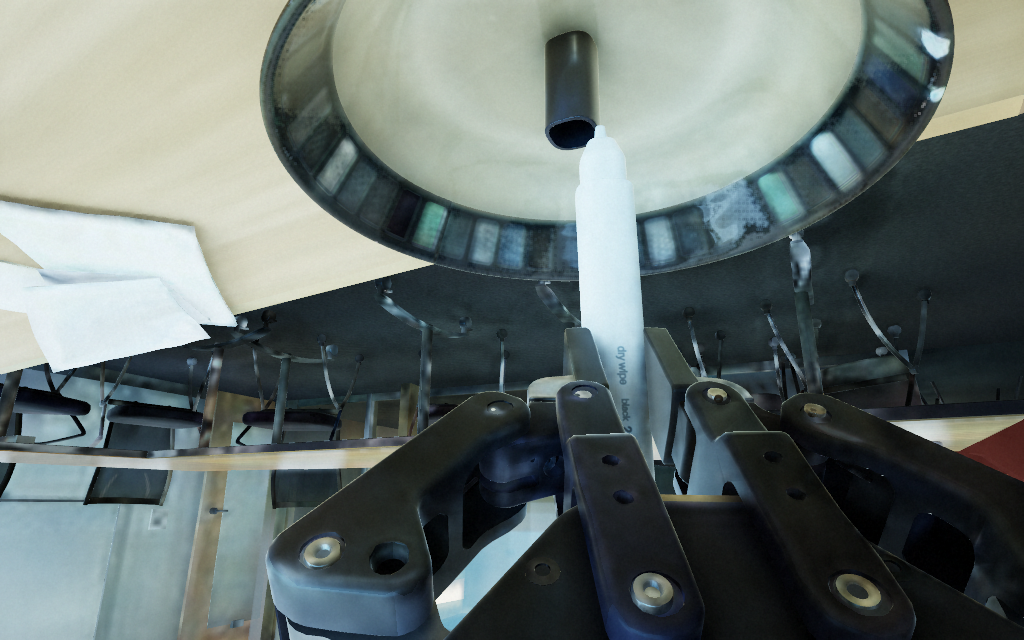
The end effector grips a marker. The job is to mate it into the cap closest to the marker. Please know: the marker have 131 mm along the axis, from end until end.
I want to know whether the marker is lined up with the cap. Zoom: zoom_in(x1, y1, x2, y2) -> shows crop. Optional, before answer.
zoom_in(520, 70, 700, 250)
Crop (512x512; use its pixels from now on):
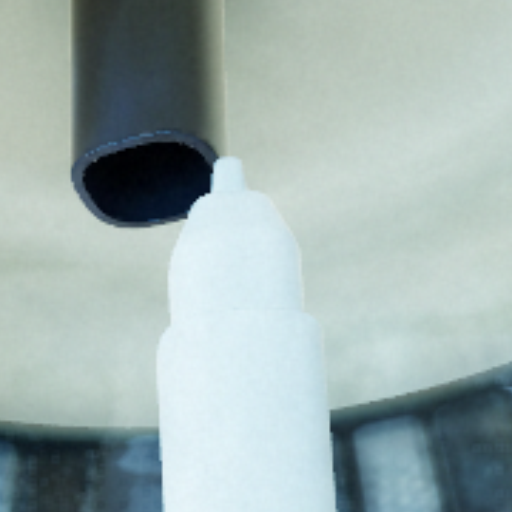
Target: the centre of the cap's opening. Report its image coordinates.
(150, 183)
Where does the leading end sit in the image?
(227, 161)
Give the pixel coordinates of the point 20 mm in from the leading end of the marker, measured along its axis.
(236, 311)
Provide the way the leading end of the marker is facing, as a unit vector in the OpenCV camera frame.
[0.00, -0.95, 0.32]
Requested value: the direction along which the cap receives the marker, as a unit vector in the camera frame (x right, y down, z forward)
[0.01, -0.96, 0.30]
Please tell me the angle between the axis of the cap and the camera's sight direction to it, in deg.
55
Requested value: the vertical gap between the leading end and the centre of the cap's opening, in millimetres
0.4
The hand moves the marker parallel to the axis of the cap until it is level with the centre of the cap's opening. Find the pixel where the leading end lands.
(227, 158)
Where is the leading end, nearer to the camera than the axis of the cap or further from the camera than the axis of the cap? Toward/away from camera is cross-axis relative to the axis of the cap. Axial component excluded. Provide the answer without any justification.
nearer
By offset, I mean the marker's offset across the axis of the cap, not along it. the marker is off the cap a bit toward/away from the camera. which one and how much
toward, 3.6 mm
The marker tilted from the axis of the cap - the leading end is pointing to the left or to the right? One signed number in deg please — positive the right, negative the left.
-1
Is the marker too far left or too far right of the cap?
right
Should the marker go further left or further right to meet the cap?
left
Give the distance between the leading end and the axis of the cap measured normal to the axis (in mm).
9.7
